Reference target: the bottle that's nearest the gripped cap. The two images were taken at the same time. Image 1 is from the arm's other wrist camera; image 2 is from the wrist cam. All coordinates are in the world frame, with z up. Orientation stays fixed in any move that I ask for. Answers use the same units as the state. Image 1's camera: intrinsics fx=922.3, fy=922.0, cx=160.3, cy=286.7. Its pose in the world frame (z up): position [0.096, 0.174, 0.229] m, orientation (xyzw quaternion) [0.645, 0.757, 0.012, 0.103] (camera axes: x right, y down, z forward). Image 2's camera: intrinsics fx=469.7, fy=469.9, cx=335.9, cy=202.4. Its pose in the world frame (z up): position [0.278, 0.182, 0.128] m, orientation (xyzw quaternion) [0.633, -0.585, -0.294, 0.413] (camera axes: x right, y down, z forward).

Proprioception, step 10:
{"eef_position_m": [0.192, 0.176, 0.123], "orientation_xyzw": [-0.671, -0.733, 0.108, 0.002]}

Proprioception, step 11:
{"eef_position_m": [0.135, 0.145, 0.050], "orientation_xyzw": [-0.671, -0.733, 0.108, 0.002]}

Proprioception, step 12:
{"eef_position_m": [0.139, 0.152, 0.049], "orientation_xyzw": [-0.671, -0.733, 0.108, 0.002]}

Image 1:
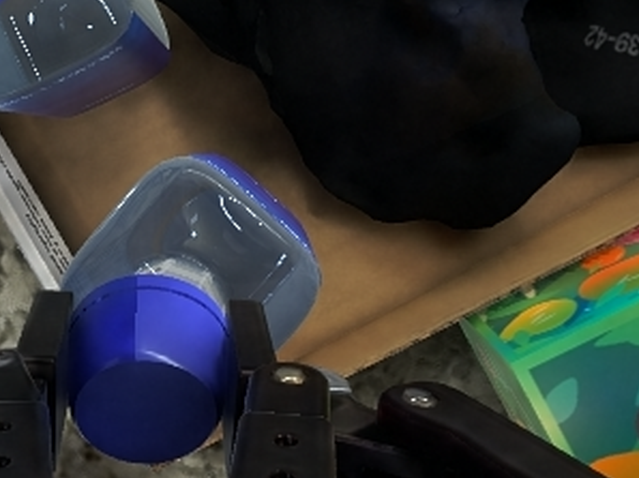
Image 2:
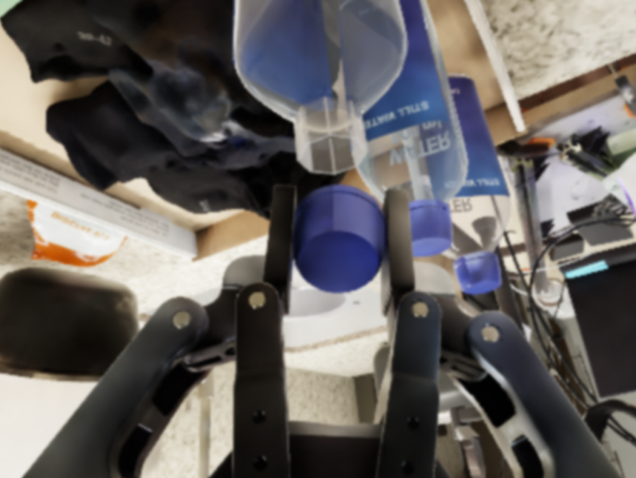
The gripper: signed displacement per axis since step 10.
[-0.053, -0.024, -0.074]
